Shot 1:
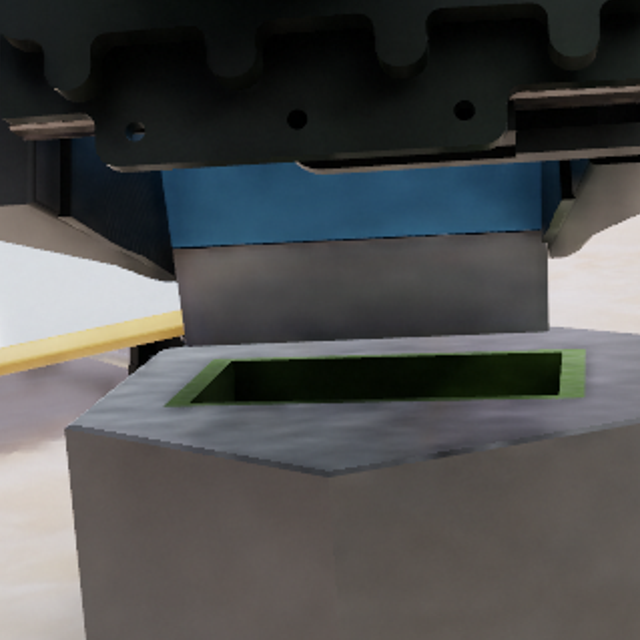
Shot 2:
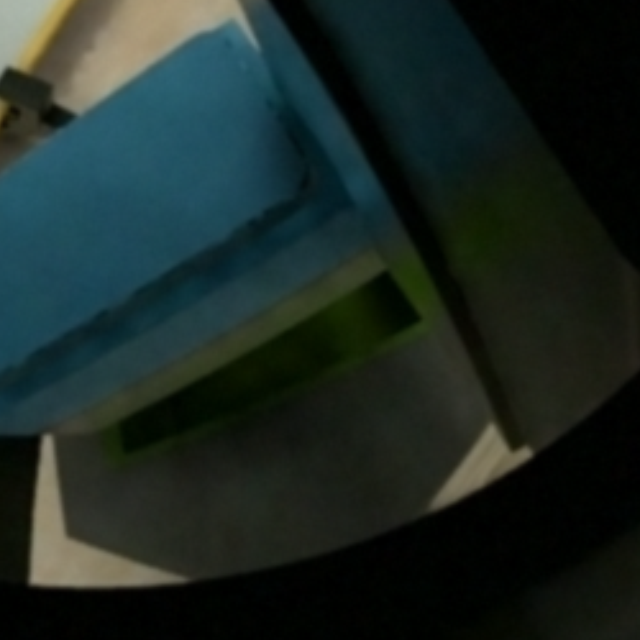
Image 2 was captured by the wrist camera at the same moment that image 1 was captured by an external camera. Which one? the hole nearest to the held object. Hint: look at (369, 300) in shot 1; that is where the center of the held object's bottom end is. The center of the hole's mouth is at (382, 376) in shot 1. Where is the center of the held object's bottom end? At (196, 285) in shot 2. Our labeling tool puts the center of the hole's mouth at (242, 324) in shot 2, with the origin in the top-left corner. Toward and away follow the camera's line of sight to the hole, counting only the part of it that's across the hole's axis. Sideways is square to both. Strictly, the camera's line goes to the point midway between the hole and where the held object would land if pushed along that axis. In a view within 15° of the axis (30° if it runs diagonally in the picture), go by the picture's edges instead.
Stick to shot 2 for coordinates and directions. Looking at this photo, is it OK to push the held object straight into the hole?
No. Swing the held object's rear end 5.9° toward the top of the picture and 14.1° to the far side, pivoting on its leading end. Twist it 4.4° clockwise, as seen from its rear end. Shift the held object 4.8 mm to the near side. Then slide it straight in.
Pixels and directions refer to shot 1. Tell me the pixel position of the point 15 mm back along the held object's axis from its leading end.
(363, 225)
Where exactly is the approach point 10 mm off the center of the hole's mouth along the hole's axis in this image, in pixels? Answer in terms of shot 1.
(379, 322)
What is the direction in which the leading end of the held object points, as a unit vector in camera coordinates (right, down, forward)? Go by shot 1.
[0.09, 0.90, 0.43]
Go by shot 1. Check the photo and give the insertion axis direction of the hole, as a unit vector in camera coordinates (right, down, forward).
[0.07, 0.98, 0.18]
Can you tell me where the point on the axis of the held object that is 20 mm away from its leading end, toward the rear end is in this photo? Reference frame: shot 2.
(148, 262)
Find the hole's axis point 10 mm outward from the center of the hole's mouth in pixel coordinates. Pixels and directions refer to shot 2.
(220, 306)
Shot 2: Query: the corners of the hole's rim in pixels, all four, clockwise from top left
(100, 323), (355, 187), (424, 319), (124, 455)
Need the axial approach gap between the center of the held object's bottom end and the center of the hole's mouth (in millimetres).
13.4
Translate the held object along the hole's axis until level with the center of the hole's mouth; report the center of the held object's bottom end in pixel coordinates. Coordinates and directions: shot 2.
(227, 311)
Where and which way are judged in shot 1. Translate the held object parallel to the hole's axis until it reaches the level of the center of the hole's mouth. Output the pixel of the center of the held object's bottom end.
(374, 371)
